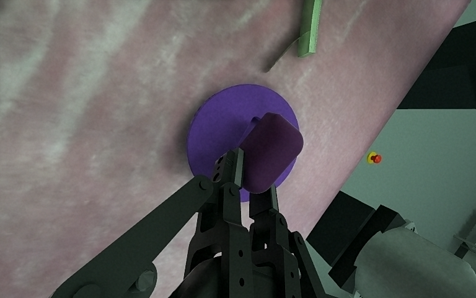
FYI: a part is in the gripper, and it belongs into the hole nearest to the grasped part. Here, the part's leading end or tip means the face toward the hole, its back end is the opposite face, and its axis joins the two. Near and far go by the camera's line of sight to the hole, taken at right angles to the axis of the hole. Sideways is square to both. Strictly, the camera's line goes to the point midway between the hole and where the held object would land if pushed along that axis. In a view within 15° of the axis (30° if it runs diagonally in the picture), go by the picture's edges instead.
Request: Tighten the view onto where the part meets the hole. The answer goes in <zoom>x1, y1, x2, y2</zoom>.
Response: <zoom>180, 90, 310, 220</zoom>
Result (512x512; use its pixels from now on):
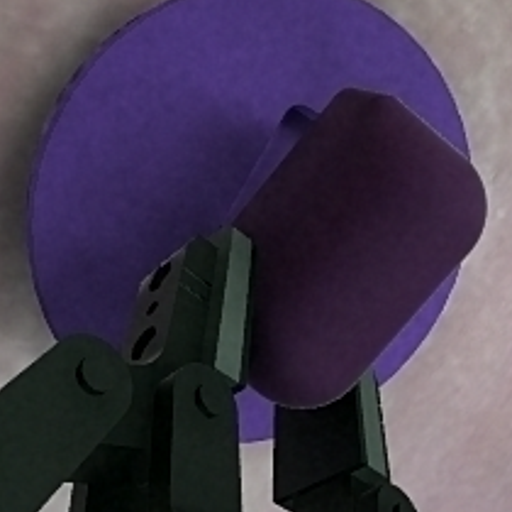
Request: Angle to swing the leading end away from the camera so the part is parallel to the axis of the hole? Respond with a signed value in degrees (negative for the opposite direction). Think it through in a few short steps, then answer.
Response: If it were straight, the part would be seen about 27° from end-on
It's seen about 27° from end-on
Its back end leans 27 - 27 = 0°
=> 0
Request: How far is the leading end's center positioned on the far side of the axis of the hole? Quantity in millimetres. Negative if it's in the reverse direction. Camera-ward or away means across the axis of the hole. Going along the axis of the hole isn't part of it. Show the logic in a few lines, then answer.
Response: Leading end at (298, 225), hole at (274, 229)
Gap along the axis ≈ 25.3 mm
Pushed straight in, it lands at (260, 205)
Its miss has a component of 24.1 px nearer to the camera
Scale that way ≈ 3.36 px/mm
Offset = 24.1 / 3.36 = 7.2 mm
=> -7.2
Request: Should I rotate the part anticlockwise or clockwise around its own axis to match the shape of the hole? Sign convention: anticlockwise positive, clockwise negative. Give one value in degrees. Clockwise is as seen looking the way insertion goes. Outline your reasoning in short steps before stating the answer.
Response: Across its leading end, its midline runs from (212, 330) to (388, 116)
Matched to the hole, that would run from (226, 339) to (375, 105)
So it's rolled about 8° clockwise
=> 8
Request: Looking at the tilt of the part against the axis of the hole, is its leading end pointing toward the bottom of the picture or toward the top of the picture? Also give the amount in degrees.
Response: 5° up
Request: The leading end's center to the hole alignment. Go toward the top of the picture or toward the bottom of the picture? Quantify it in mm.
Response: 3.7 mm down
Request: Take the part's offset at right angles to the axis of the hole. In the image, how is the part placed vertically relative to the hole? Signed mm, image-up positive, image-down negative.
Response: +3.7 mm
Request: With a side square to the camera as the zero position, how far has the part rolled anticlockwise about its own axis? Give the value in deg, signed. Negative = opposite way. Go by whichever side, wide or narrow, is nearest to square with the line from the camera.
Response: 1
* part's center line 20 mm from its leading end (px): (333, 254)
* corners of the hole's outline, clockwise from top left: (294, 96), (373, 151), (256, 351), (171, 310)
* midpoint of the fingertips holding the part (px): (266, 320)
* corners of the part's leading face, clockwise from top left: (348, 77), (425, 153), (254, 359), (167, 300)
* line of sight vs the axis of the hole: 26°
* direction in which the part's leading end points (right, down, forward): [-0.25, -0.30, 0.92]
